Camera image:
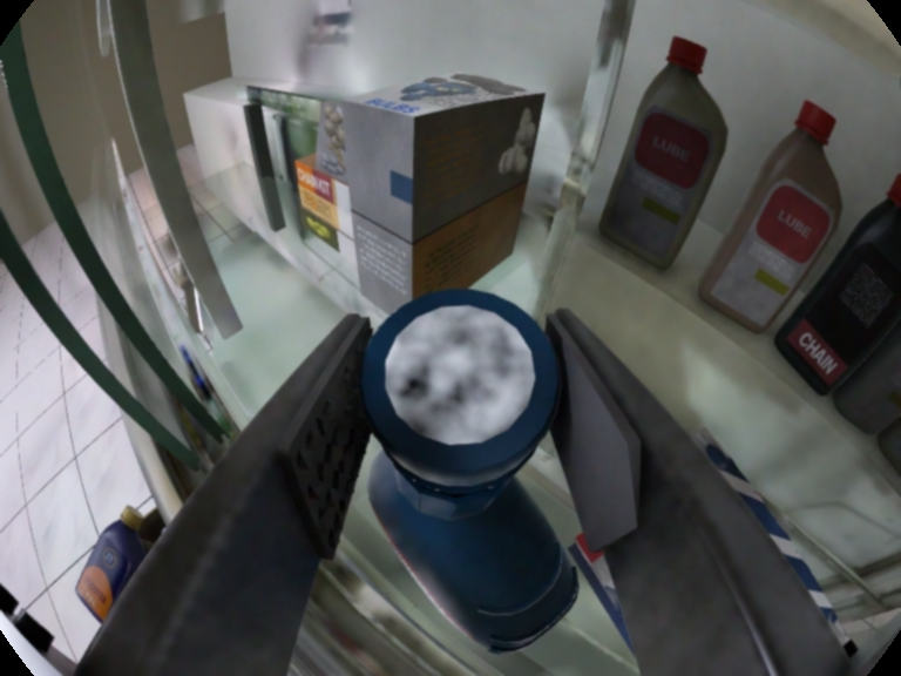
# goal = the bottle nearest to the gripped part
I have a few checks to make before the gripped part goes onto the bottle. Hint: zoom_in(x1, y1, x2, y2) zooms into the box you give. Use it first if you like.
zoom_in(280, 290, 590, 600)
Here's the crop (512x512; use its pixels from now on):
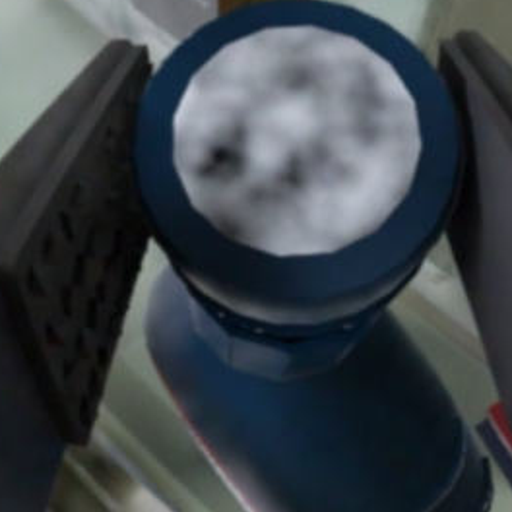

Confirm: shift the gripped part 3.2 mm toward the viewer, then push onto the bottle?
Not yet. Swing the gripped part's rear end 3° to the right and 13° away from the viewer, pivoting on its leading end. Then make that move, and push it straight on.
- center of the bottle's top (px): (290, 243)
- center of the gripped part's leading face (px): (296, 196)
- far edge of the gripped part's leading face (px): (318, 73)
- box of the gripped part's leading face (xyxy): [157, 73, 435, 336]
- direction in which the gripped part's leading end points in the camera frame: [0.02, 0.46, 0.89]
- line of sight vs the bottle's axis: 25°
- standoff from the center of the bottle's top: 9.7 mm
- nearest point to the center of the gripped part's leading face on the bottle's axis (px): (296, 215)
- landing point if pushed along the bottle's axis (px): (291, 225)
